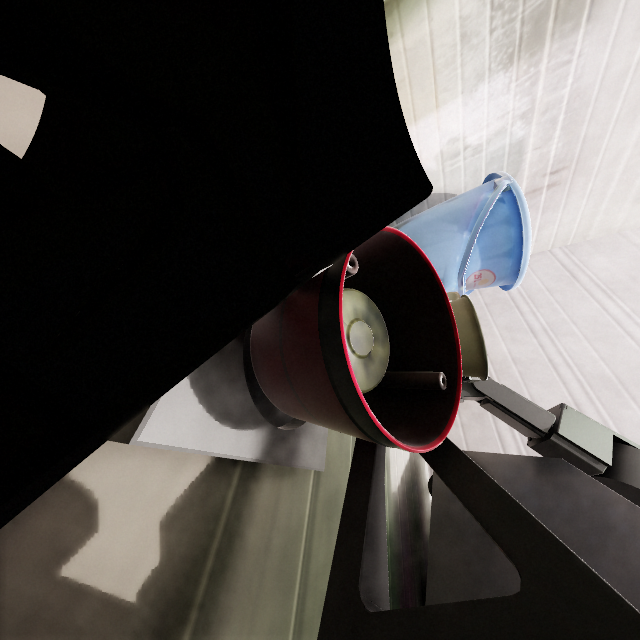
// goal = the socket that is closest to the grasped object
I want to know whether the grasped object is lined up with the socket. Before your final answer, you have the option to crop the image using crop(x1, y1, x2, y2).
crop(120, 200, 390, 470)
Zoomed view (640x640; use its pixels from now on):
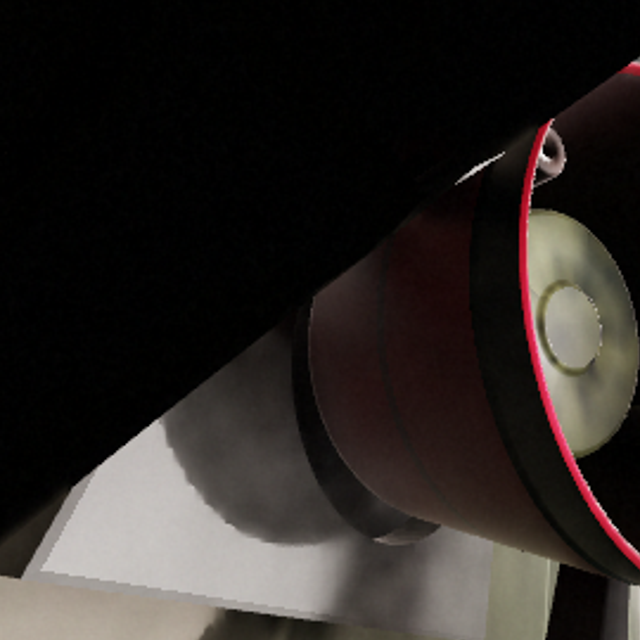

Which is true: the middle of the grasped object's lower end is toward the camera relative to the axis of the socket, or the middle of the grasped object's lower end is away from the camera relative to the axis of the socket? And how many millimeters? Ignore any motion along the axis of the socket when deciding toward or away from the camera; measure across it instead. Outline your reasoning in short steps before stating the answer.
Leading end at (464, 344), socket at (414, 369)
Gap along the axis ≈ 13.8 mm
Pushed straight in, it lands at (409, 352)
Its miss has a component of 3.1 px toward the camera
Scale that way ≈ 2.66 px/mm
Offset = 3.1 / 2.66 = 1.2 mm
So: Toward, 1.2 mm

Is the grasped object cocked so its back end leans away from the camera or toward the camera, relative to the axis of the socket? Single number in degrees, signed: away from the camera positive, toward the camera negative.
-23
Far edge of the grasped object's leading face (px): (568, 332)
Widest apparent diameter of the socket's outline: 327 px
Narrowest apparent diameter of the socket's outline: 193 px
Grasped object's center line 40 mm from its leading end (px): (634, 317)
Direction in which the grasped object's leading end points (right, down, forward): [-0.62, 0.19, 0.76]
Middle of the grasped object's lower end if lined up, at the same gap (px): (469, 362)
